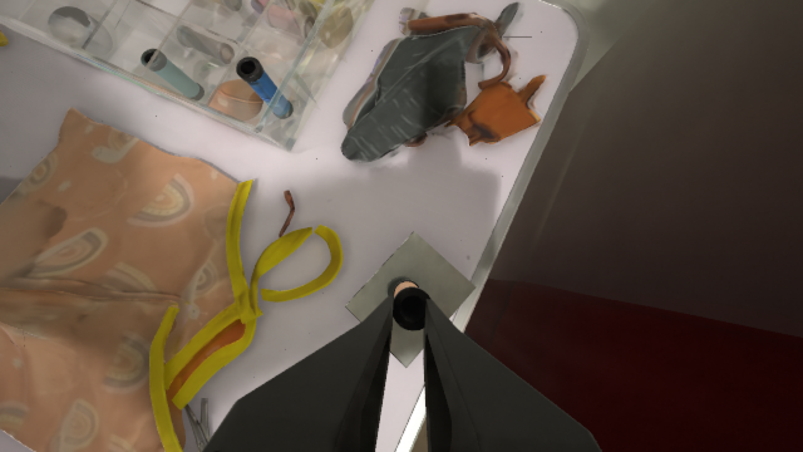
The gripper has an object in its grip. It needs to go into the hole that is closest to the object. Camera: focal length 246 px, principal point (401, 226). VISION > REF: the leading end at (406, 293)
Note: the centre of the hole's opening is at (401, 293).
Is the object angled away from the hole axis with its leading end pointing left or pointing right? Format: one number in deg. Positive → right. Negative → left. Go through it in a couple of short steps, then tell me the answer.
Leading end at (406, 293)
50 mm back along its center line: (408, 304)
If it were straight, that would be at (405, 306)
The difference has a component of 3.3 px right
At about 2.16 px/mm, that's 3.3 / 2.16 = 1.5 mm
Its back end leans asin(1.5 / 50) = 2° that way, so its leading end points left
So: -2
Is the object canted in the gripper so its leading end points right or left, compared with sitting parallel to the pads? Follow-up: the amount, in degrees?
left, 1°
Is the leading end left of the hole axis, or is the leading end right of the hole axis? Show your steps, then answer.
Leading end at (406, 293), hole at (401, 293)
Gap along the axis ≈ 4.7 mm
Pushed straight in, it lands at (406, 293)
Its miss has a component of 5.3 px right
Scale that way ≈ 1.46 px/mm
Offset = 5.3 / 1.46 = 3.6 mm
So: right
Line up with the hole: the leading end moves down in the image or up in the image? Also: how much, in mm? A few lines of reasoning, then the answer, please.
Leading end at (406, 293), hole at (401, 293)
Gap along the axis ≈ 4.7 mm
Pushed straight in, it lands at (406, 293)
Its miss has a component of 0.7 px up in the image
Scale that way ≈ 1.51 px/mm
Offset = 0.7 / 1.51 = 0.5 mm
So: down, 0.5 mm
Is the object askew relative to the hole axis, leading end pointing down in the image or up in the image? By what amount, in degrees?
down, 1°
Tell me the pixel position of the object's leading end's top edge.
(406, 279)
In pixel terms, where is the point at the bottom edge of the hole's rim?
(401, 311)
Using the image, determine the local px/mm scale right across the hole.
1.5
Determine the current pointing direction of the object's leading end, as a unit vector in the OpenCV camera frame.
[0.00, 0.18, 0.98]
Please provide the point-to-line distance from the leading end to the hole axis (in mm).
3.6 mm
